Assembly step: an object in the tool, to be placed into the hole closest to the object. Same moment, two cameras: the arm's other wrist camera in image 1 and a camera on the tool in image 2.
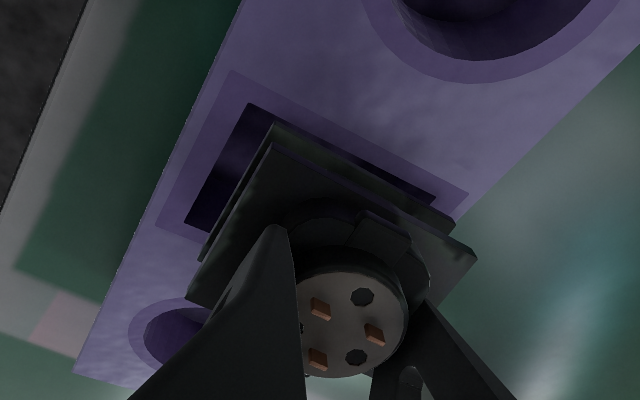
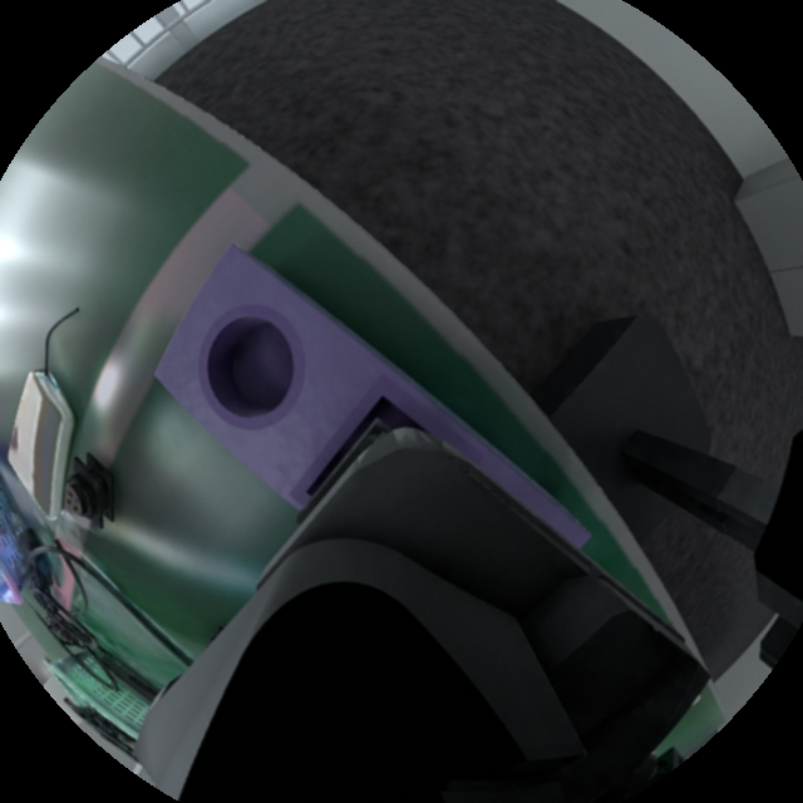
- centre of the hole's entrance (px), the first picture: (306, 210)
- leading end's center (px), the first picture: (325, 235)
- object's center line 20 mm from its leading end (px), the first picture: (331, 280)
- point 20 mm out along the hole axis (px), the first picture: (302, 265)
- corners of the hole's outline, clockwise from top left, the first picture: (248, 101), (437, 197), (348, 289), (183, 222)
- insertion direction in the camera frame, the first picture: [0.02, -0.63, 0.77]
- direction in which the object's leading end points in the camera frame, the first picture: [-0.05, -0.43, 0.90]
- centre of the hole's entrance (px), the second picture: (382, 479)
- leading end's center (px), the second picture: (375, 497)
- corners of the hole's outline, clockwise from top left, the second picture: (382, 395), (465, 461), (383, 548), (305, 492)
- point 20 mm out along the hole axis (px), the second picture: (378, 499)
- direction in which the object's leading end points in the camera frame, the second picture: [-0.21, -0.24, 0.95]
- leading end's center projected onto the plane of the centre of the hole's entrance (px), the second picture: (377, 489)
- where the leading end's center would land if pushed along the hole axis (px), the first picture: (325, 215)
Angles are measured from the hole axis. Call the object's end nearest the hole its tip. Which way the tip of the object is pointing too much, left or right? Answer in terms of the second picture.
It points too much to the left.
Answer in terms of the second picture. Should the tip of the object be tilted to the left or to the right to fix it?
The tip should be tilted to the right.
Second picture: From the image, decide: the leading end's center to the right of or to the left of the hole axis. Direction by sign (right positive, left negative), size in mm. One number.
-1.3
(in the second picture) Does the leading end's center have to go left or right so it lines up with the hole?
right
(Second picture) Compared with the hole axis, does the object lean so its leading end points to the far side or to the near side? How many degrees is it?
3 deg to the near side
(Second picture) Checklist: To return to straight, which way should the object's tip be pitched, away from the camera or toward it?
The tip should be pitched 3° away from the camera.
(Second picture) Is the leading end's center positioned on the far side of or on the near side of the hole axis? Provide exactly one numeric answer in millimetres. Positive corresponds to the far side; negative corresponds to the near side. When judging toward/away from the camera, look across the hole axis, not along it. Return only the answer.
5.3
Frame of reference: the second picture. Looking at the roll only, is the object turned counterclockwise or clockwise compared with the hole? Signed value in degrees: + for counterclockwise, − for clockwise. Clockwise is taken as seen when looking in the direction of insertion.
-1
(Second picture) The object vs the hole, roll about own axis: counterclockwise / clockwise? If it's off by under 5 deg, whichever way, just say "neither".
neither
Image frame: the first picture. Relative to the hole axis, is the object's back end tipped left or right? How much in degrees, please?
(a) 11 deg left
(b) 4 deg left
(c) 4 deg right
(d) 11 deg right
c
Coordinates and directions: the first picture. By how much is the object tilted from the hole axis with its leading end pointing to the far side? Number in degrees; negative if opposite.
14
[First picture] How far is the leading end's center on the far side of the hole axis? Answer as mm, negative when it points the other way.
1.4
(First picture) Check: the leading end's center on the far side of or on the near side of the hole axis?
far side
